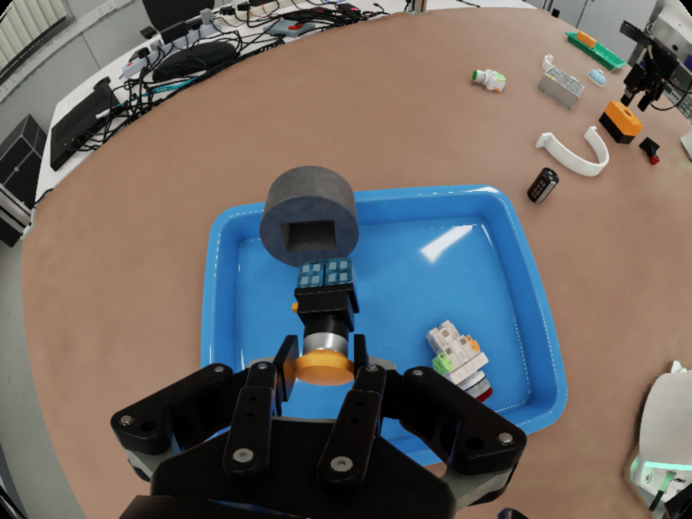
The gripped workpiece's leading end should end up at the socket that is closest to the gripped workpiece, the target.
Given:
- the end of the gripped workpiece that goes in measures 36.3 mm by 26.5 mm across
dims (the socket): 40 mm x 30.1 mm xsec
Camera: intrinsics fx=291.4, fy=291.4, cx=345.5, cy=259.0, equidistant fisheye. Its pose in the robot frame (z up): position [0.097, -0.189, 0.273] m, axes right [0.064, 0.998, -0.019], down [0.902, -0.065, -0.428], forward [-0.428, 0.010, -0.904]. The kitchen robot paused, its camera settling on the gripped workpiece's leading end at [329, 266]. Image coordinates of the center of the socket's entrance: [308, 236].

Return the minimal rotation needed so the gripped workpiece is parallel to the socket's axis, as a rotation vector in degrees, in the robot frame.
[-1, 0, 3]
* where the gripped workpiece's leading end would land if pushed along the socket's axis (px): [329, 236]

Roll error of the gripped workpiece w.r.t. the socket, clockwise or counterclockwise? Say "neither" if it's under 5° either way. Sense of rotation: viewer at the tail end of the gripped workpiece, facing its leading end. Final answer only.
counterclockwise
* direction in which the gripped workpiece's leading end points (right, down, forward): [0.01, -0.74, 0.67]

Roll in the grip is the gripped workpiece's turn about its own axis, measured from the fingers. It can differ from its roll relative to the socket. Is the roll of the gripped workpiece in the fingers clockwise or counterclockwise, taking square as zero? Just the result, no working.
counterclockwise

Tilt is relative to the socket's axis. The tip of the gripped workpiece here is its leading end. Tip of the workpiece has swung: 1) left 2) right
2

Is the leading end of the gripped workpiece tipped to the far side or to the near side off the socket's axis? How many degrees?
0°
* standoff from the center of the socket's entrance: 29.9 mm

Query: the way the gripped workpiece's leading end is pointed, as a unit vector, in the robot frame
[-0.95, 0.06, -0.29]
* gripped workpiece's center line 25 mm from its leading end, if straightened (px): [330, 296]

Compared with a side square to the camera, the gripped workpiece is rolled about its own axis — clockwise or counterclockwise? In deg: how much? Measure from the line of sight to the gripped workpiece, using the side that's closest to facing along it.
15° counterclockwise
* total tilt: 4°
